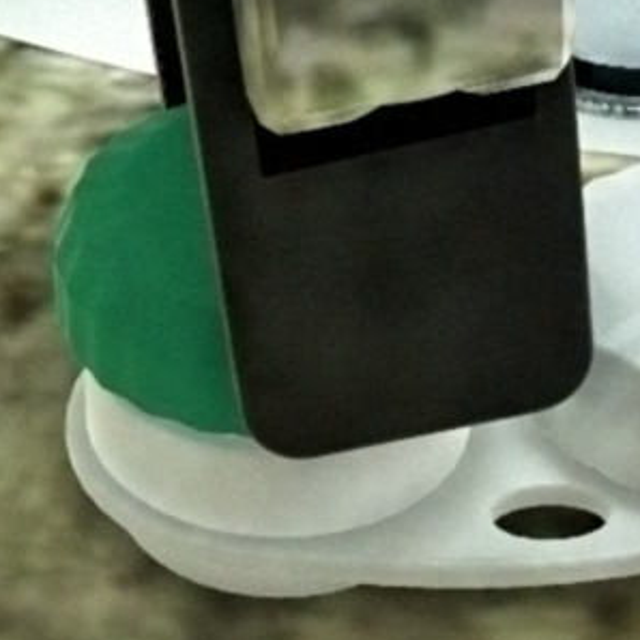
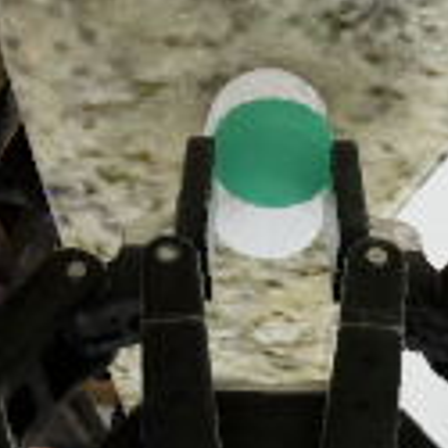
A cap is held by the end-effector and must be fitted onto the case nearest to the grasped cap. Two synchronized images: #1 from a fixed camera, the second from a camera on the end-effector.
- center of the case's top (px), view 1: [277, 328]
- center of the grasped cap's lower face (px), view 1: [286, 301]
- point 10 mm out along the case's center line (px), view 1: [278, 208]
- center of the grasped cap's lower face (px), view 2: [274, 144]
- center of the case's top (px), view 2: [266, 139]
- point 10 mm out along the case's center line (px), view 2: [262, 167]
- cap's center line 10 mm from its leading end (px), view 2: [271, 172]
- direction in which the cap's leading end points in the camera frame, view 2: [0.08, -0.64, 0.76]
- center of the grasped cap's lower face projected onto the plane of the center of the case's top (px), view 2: [274, 142]
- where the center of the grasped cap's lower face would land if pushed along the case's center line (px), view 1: [286, 310]
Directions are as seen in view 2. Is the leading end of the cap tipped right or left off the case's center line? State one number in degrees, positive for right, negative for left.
-1.0
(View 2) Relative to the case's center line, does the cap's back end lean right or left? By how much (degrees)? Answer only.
right, 1.0°
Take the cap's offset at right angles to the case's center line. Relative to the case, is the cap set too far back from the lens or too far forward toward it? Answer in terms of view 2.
Too far back from the lens, 0.8 mm.
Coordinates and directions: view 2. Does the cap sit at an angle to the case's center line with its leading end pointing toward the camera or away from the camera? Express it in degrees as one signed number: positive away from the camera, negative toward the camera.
1.2
